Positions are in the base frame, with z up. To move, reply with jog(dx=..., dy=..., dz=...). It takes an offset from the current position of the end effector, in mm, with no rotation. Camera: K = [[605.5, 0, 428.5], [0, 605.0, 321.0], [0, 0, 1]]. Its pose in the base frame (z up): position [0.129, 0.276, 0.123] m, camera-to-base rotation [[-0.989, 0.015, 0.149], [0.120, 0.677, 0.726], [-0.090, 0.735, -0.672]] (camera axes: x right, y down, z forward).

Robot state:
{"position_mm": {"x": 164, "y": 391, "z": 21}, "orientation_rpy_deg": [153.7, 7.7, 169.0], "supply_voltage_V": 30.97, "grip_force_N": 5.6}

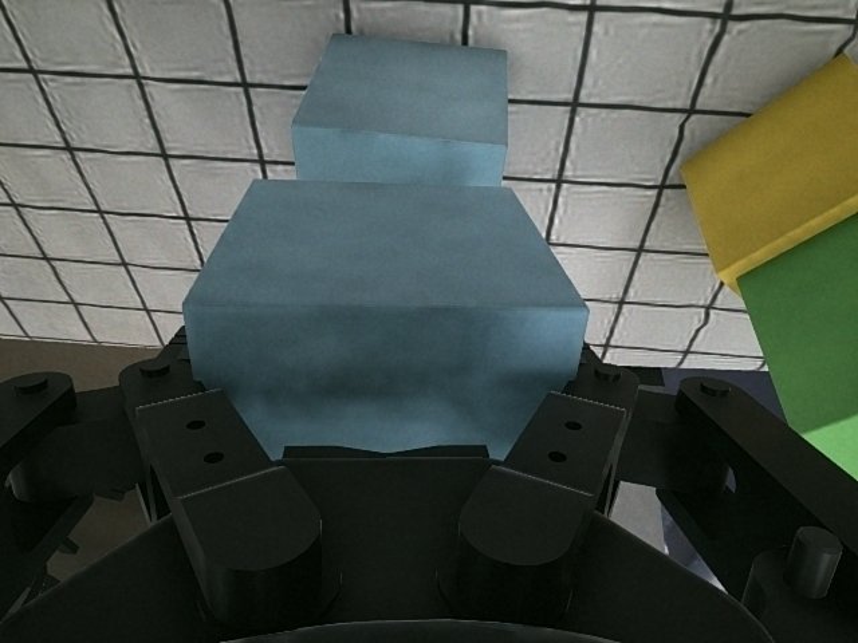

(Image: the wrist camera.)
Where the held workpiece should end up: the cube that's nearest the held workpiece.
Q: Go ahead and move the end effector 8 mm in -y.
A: jog(dx=0, dy=-8, dz=0)
